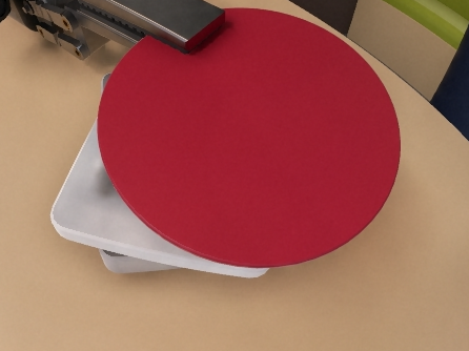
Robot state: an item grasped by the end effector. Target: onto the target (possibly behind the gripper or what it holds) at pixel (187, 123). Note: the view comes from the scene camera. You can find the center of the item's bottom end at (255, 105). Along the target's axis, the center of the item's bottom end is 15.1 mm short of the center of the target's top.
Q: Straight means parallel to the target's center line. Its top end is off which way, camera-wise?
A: Toward the camera.

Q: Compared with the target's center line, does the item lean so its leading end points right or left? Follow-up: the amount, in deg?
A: right, 4°

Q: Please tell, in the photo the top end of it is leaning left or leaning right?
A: left

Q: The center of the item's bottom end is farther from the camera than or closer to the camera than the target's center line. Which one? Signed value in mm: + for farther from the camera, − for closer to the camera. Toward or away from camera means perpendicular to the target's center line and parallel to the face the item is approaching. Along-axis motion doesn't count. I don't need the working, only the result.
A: -2.6

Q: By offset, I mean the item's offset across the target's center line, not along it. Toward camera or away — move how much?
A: 2.6 mm away from the camera.

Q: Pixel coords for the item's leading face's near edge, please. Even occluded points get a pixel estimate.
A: (234, 267)

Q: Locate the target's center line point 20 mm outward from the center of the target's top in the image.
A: (191, 75)

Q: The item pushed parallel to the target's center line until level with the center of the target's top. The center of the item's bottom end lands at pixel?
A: (245, 140)

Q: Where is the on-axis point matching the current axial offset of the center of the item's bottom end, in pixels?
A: (190, 88)

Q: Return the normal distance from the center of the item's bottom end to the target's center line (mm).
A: 20.2 mm
